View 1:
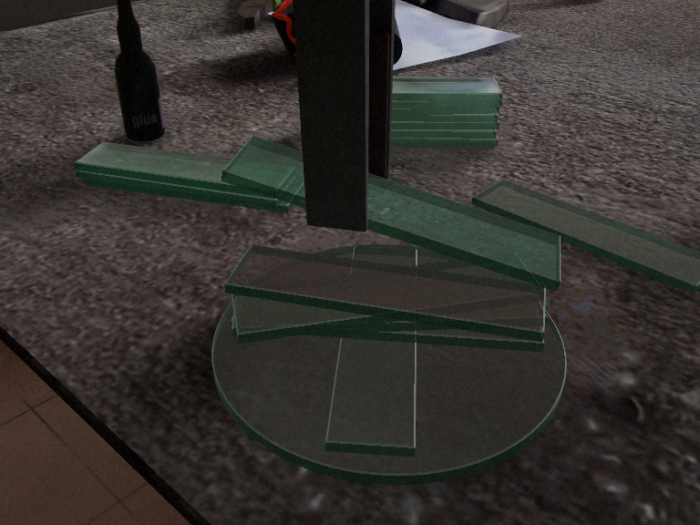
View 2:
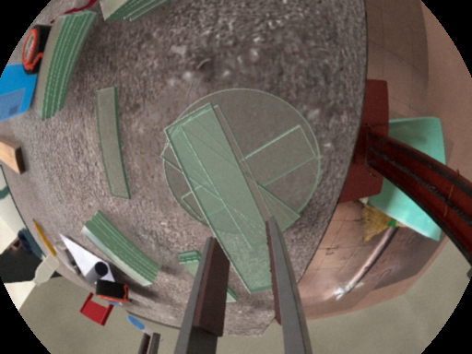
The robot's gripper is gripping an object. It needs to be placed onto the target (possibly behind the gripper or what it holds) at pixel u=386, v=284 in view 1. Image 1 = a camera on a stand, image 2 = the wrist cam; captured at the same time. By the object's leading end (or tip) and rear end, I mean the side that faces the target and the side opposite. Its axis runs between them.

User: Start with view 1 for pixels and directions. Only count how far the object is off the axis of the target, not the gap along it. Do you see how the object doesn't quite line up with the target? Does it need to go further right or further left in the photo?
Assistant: It needs to go further left.
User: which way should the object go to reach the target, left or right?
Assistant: left
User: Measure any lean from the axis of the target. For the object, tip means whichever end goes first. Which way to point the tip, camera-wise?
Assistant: Toward the camera.
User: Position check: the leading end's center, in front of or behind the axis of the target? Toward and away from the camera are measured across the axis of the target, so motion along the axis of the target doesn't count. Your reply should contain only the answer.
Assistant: In front
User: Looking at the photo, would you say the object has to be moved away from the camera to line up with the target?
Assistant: Yes
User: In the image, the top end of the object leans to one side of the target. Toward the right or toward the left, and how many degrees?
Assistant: Toward the right, 13°
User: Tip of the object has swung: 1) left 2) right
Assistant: 1
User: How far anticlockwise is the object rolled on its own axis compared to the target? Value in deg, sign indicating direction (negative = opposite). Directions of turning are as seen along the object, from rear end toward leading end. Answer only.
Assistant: 0
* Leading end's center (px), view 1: (394, 214)
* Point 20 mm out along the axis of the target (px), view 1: (388, 240)
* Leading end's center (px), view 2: (234, 215)
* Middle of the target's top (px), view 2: (237, 190)
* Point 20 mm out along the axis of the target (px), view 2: (235, 206)
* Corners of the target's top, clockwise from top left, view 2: (178, 125), (217, 104), (281, 238), (250, 247)
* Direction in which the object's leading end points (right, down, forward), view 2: [0.15, -0.22, 0.96]
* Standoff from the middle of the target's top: 32.2 mm
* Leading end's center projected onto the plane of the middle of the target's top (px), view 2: (237, 188)
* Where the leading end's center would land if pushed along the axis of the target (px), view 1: (391, 286)
